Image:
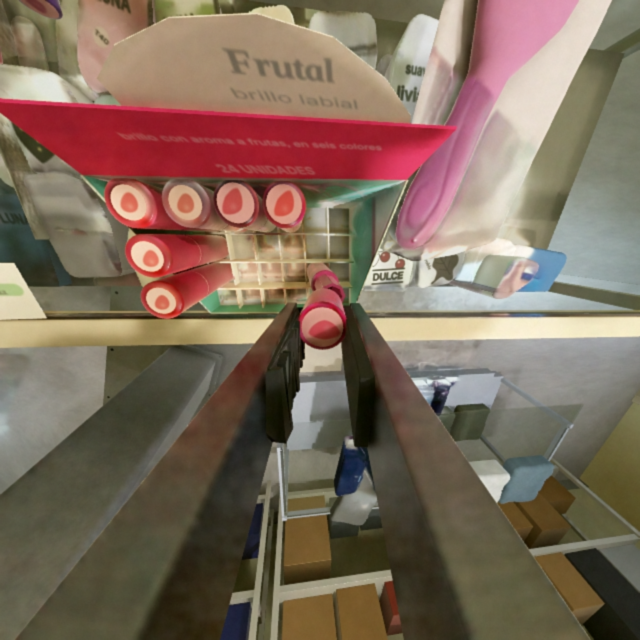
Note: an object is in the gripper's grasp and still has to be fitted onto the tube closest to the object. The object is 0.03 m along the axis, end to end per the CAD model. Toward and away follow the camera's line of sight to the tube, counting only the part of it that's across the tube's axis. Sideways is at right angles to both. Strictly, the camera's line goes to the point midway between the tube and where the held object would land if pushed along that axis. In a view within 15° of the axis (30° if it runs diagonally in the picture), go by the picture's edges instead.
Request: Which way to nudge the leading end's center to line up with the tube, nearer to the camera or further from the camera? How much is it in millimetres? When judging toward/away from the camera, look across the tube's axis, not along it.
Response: nearer, 1 mm

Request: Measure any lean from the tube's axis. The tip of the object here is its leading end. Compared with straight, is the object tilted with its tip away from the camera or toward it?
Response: It's tilted with its tip away from the camera.

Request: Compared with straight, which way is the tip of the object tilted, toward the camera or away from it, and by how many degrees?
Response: Away from the camera, 7°

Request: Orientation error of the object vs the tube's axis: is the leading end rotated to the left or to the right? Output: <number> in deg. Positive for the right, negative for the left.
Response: 5

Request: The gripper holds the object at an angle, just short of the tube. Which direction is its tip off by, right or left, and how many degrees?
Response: Right, 5 degrees

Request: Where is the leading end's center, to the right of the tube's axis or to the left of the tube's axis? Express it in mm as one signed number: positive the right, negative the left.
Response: -6

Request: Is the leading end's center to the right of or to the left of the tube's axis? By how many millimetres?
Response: left, 6 mm

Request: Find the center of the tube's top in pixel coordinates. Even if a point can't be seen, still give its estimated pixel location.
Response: [332, 296]

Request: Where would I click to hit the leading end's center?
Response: [323, 306]

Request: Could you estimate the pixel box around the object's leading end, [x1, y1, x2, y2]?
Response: [305, 288, 341, 323]

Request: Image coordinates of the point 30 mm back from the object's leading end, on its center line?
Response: [322, 327]

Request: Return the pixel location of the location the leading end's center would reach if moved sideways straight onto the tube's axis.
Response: [333, 298]

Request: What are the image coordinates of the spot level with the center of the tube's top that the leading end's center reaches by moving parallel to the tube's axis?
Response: [322, 303]
